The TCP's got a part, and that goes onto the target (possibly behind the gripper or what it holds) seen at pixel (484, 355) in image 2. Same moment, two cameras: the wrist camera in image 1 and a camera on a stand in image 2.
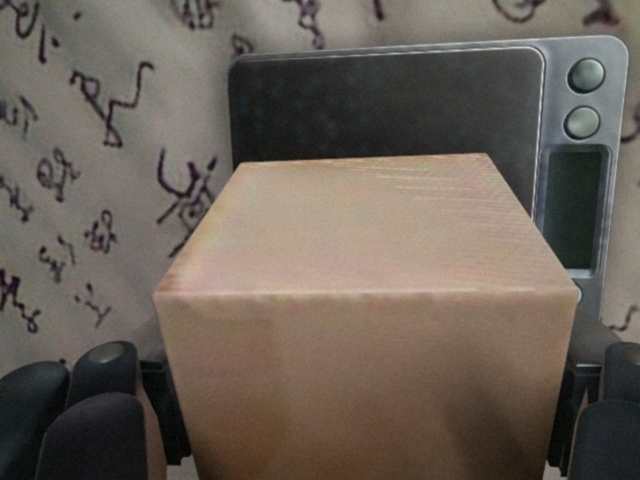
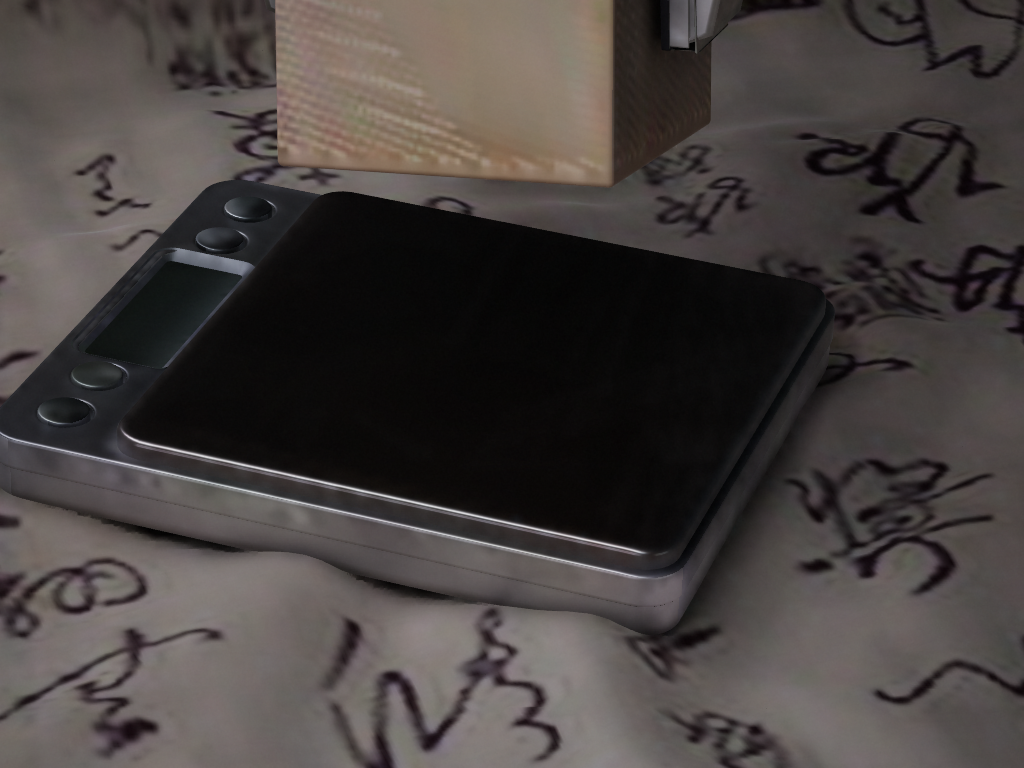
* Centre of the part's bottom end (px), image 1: [363, 263]
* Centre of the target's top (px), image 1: [375, 210]
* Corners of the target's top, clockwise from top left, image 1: [224, 59], [548, 41], [524, 361], [243, 339]
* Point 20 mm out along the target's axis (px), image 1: [366, 223]
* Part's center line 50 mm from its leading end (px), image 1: [362, 401]
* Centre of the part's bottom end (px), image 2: [499, 145]
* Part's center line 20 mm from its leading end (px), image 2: [499, 31]
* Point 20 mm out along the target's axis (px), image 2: [489, 255]
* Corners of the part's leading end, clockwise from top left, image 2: [275, 166], [397, 105], [712, 124], [613, 189]
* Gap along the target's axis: 3.78 cm
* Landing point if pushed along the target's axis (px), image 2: [490, 335]
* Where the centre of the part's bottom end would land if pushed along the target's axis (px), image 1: [379, 232]

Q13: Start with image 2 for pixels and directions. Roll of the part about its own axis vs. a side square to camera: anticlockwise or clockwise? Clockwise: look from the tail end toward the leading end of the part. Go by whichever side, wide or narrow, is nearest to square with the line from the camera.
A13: Clockwise

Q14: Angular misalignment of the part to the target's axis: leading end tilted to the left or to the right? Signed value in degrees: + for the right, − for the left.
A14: +3

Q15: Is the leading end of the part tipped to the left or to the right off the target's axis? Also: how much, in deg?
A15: Right, 3°

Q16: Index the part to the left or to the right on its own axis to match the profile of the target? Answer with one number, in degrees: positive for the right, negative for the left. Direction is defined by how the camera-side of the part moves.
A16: 0

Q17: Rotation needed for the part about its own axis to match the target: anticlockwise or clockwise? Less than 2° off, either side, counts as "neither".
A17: neither

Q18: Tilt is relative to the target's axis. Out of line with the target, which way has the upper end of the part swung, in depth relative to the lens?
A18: Away from the lens

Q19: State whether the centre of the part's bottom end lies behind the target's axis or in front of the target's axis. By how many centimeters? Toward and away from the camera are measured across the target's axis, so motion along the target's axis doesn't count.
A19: Behind, 0.74 cm

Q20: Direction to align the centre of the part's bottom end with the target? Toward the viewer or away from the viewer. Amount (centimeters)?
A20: Toward, 0.74 cm
